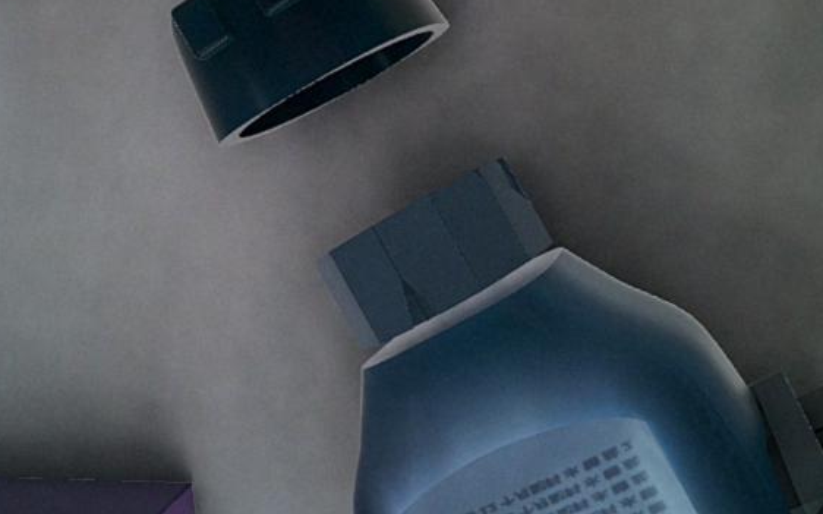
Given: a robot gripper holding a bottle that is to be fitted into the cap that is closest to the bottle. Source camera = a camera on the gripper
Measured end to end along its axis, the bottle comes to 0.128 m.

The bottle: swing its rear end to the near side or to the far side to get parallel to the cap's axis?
Far side
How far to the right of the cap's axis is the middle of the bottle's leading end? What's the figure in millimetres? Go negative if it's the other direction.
0.5
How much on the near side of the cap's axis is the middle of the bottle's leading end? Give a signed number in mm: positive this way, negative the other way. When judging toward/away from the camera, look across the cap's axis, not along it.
-1.9
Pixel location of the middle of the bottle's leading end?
[411, 207]
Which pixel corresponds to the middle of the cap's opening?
[338, 84]
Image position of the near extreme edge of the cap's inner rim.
[331, 73]
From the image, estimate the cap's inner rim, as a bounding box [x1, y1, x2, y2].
[239, 30, 433, 137]
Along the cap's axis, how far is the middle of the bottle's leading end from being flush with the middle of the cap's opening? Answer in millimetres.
22.8 mm
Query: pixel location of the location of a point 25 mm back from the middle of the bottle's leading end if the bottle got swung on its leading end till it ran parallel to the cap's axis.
[486, 337]
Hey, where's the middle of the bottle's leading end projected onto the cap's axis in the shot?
[409, 209]
